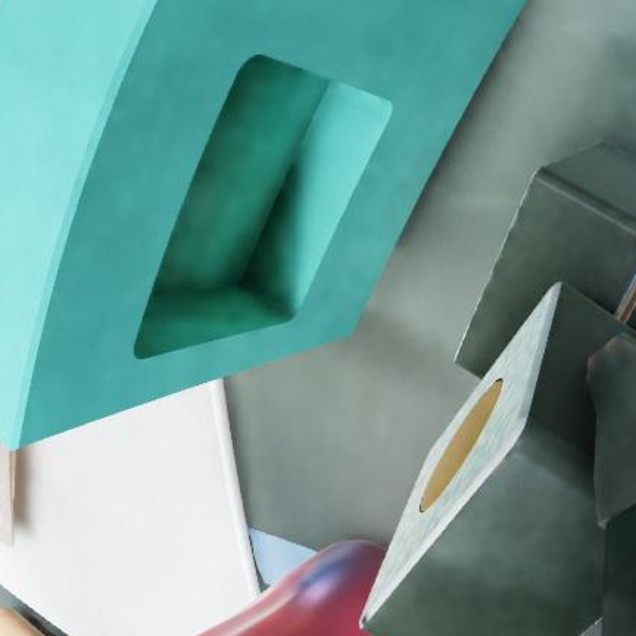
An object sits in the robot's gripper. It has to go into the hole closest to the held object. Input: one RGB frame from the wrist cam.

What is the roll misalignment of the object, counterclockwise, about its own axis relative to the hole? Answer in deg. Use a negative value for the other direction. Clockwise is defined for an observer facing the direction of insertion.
+12
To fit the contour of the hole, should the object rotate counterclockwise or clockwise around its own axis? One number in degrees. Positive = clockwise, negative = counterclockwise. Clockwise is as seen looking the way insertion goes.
+12
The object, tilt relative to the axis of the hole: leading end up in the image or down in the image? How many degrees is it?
1 degree up
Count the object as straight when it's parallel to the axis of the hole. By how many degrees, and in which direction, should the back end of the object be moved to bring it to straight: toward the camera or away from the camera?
14°, toward the camera
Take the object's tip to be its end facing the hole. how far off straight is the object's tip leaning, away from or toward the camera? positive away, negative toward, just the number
-14°
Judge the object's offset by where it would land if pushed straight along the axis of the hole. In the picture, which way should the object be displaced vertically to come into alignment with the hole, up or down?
Up
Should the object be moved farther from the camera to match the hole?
Yes
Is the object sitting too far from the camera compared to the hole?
No
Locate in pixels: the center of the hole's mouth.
x=273, y=213
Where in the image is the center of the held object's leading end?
x=455, y=440
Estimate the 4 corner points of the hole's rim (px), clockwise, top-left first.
x=248, y=50, x=398, y=102, x=294, y=320, x=127, y=363
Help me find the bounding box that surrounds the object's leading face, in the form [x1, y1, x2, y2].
[343, 271, 560, 626]
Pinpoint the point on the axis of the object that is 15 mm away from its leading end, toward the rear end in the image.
x=557, y=504
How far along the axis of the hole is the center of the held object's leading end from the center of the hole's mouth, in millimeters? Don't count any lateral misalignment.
37.8 mm
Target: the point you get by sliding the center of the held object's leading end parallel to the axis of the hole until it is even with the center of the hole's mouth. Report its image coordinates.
x=223, y=286
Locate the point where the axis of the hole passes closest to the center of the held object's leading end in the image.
x=507, y=358
